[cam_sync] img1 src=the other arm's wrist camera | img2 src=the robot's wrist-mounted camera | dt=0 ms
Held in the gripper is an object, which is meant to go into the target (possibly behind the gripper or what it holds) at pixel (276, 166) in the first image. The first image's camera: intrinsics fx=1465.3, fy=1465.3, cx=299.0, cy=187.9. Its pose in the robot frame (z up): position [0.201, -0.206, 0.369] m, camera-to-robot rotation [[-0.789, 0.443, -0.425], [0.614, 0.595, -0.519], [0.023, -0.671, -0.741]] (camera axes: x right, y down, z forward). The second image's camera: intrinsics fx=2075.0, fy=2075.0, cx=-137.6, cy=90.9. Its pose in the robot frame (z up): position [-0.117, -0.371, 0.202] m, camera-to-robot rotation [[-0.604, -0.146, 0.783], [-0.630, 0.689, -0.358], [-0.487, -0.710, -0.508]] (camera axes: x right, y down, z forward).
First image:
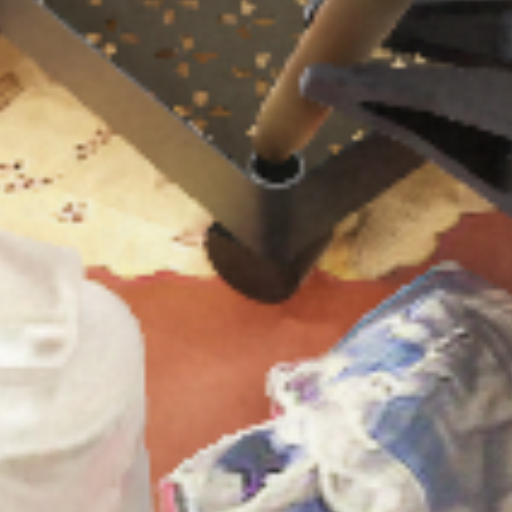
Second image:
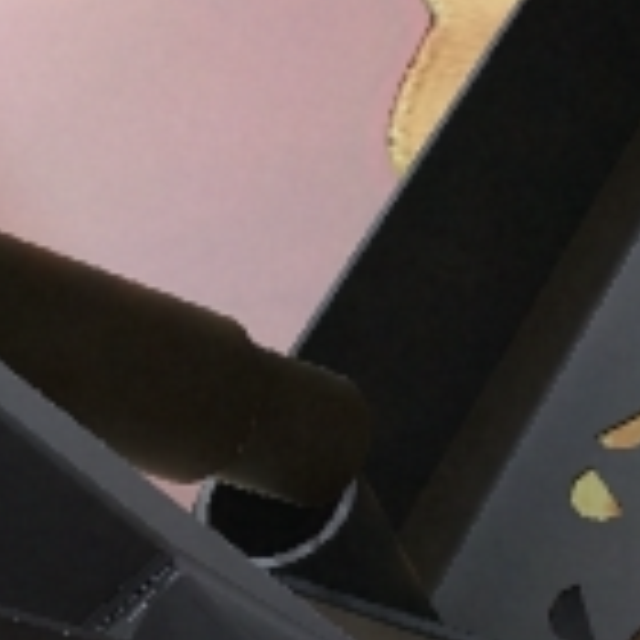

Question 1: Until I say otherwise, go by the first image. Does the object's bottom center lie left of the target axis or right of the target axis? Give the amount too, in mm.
0.9 mm left
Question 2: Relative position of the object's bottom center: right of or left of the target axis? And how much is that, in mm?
0.9 mm left
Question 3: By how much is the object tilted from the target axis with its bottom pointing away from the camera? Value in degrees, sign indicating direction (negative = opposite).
27
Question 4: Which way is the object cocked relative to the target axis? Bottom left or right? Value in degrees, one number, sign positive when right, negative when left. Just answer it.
-11
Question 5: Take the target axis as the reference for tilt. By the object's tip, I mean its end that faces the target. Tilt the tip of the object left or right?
Right
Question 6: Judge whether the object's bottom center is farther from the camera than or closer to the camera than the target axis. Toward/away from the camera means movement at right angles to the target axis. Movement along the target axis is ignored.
farther
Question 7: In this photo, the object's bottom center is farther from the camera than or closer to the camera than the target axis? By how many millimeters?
7.0 mm farther
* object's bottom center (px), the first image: [273, 141]
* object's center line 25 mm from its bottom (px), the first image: [290, 116]
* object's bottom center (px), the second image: [321, 440]
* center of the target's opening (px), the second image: [274, 498]
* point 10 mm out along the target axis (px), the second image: [235, 435]
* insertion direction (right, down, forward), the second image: [0.49, 0.71, 0.51]
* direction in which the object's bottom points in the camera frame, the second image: [0.80, 0.32, 0.51]
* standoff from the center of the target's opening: 3.6 mm
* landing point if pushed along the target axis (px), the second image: [335, 462]
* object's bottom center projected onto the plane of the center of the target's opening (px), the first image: [273, 149]
